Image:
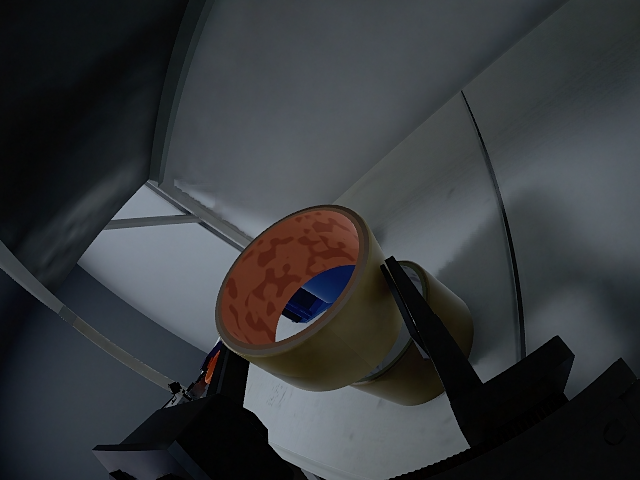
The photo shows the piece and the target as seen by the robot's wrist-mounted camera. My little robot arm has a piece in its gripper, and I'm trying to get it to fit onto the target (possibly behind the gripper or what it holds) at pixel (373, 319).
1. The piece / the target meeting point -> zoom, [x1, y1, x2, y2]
[210, 210, 460, 460]
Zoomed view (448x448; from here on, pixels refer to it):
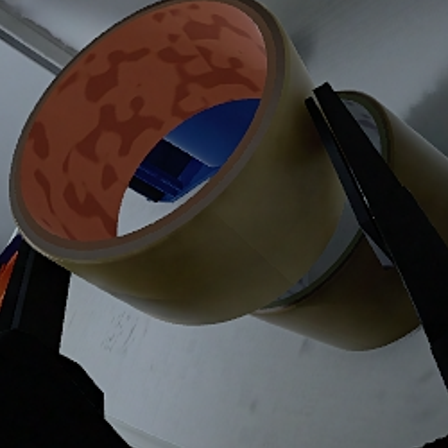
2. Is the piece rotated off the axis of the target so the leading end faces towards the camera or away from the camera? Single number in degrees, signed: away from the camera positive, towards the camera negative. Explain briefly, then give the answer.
If it were straight, the piece would be seen about 65° from end-on
It's seen about 42° from end-on
Its rear end leans 65 - 42 = 23° towards the camera, so its leading end points away from the camera
So: 23
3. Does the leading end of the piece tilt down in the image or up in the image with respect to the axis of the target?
down
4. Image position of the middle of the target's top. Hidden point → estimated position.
(292, 195)
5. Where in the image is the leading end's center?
(215, 193)
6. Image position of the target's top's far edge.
(241, 170)
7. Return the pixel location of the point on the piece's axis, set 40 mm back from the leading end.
(144, 121)
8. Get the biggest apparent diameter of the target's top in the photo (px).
252 px
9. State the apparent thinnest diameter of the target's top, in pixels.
141 px
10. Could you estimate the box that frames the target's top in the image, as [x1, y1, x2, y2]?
[213, 88, 391, 315]
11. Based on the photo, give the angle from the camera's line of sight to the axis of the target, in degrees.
57 deg
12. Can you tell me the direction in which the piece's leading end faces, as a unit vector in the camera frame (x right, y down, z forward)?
[0.49, 0.66, 0.57]
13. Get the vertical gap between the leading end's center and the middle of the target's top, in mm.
25.0 mm
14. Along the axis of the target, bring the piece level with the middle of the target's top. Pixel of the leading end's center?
(273, 226)
